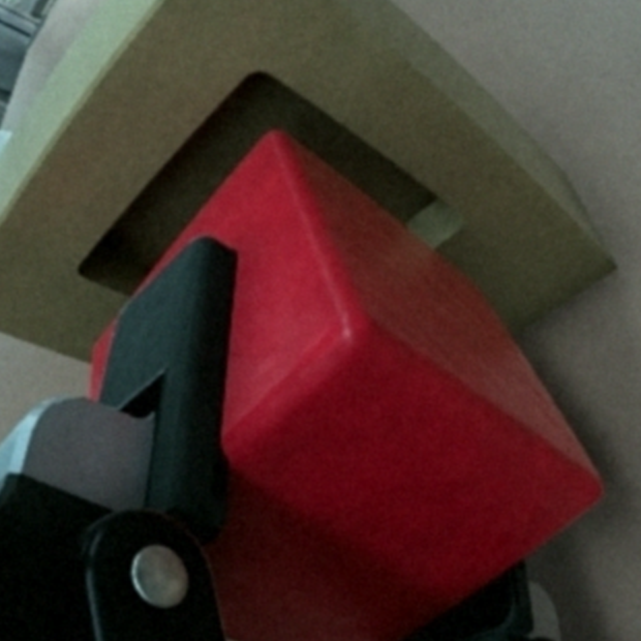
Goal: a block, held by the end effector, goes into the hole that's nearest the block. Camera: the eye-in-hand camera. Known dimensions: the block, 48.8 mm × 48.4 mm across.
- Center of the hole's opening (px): (272, 243)
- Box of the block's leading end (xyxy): [90, 121, 477, 450]
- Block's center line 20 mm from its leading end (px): (310, 392)
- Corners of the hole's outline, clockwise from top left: (256, 65), (470, 221), (283, 359), (72, 273)
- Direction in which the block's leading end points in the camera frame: [-0.19, -0.63, 0.75]
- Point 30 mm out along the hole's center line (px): (294, 386)
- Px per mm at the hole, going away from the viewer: 4.0
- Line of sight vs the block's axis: 36°
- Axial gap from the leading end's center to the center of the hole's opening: 12.9 mm
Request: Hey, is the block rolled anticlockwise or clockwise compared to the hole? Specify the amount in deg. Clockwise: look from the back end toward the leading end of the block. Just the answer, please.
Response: Clockwise, 1°
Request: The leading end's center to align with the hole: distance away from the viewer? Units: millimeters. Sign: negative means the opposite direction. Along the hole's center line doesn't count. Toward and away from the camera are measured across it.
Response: -4.1
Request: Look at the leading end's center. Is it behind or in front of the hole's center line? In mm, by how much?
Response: Behind, 4.1 mm
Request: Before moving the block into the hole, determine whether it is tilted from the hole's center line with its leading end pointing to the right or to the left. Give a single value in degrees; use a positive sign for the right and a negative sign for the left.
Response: -4
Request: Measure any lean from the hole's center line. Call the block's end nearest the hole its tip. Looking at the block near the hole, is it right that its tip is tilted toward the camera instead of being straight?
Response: No
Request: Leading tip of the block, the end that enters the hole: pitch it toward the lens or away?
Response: Toward the lens
